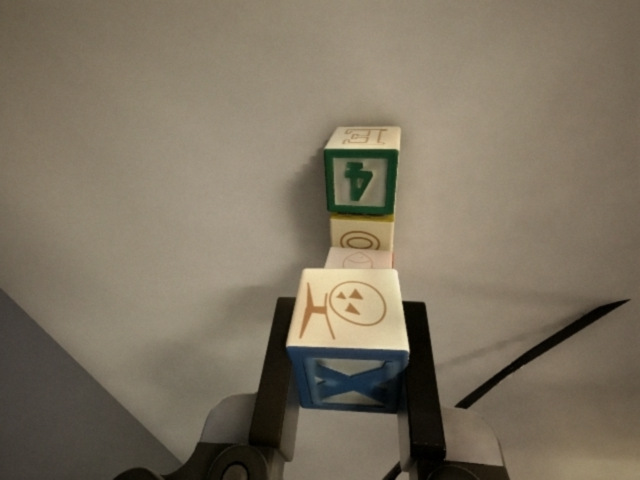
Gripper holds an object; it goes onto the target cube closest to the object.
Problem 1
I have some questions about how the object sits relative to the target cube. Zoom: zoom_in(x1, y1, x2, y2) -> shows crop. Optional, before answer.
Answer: zoom_in(190, 110, 520, 440)
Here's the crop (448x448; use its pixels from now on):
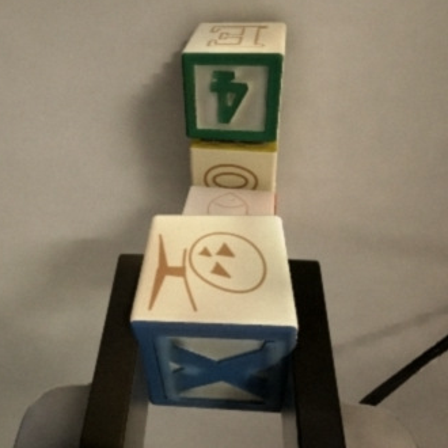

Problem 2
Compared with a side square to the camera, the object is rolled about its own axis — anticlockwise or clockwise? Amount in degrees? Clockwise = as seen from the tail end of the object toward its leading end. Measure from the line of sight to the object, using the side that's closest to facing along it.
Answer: 4° anticlockwise

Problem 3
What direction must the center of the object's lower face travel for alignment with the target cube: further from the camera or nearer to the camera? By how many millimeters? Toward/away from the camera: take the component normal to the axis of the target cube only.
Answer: 4.8 mm further

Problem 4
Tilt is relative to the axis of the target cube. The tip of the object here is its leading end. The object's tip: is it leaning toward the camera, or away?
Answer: away

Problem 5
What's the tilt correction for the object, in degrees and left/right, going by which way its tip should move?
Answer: 6° right

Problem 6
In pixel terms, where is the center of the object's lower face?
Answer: [217, 258]

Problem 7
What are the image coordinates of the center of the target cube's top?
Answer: [231, 168]

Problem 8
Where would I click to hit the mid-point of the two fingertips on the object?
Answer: [216, 278]

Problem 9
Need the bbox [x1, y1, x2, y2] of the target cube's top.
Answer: [187, 146, 277, 189]

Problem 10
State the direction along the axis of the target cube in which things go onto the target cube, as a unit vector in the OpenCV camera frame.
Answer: [0.21, -0.58, 0.79]

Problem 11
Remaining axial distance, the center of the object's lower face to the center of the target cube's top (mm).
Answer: 46.6 mm

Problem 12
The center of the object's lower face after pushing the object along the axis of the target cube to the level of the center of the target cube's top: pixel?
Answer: [236, 157]
